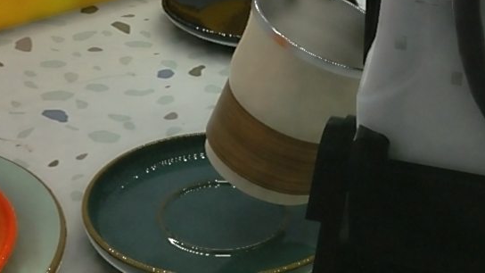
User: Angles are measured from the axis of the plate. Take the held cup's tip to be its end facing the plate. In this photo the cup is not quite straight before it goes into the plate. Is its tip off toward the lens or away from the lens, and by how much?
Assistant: Away from the lens, 4°

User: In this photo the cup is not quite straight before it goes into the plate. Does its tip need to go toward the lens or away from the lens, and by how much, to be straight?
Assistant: Toward the lens, 4°

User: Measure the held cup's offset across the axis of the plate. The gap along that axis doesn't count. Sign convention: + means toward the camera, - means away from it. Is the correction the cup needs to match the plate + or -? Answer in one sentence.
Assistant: The correction is -.

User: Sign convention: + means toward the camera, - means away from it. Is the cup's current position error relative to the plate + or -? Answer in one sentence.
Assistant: The error is +.

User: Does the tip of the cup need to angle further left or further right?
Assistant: Further right

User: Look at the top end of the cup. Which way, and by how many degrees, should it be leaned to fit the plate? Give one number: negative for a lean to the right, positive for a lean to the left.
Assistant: +19°

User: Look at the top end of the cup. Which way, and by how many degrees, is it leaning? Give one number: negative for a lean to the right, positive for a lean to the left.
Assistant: -19°

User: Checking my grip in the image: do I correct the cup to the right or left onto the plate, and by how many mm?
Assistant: Left, 20.0 mm

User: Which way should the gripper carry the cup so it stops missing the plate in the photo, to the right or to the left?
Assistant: It should carry it to the left.

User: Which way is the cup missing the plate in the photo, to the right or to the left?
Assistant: It's missing it to the right.
